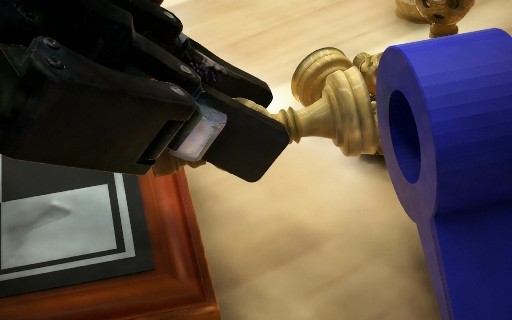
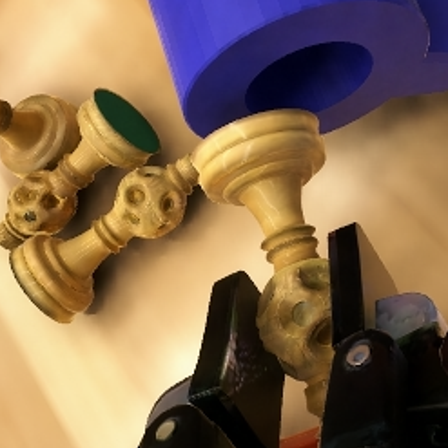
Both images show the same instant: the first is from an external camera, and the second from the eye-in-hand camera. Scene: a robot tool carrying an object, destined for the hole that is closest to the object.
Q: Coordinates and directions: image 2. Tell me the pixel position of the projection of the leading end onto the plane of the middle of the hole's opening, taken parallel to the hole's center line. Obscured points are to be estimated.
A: (244, 111)
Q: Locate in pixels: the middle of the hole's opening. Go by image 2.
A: (309, 83)
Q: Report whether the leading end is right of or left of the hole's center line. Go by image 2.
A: Left
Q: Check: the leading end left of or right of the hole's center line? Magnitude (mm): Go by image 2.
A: Left, 16.9 mm
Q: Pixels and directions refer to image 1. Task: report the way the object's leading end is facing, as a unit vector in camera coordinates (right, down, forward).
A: [0.97, -0.22, 0.09]
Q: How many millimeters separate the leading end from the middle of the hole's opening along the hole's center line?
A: 8.8 mm
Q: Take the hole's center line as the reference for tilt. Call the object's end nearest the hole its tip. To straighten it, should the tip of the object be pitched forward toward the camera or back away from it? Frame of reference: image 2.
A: The tip should be pitched back away from the camera.
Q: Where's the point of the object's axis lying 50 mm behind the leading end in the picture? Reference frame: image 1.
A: (222, 142)
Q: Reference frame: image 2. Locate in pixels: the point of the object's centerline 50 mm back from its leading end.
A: (325, 346)
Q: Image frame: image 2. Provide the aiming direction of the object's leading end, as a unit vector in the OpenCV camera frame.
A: [-0.32, -0.88, 0.35]
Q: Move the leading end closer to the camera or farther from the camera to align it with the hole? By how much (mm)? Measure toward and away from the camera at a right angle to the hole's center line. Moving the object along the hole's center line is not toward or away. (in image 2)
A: Closer, 2.1 mm
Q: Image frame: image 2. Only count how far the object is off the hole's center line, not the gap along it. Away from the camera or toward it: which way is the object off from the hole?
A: away
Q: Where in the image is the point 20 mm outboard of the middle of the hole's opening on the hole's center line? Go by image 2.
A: (337, 154)
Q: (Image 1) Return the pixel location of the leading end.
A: (363, 110)
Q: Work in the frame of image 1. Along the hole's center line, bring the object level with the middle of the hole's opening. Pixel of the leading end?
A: (387, 105)
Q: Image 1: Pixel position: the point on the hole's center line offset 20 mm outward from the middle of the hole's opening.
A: (346, 147)
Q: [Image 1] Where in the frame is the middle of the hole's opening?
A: (404, 136)
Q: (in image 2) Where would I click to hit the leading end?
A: (255, 142)
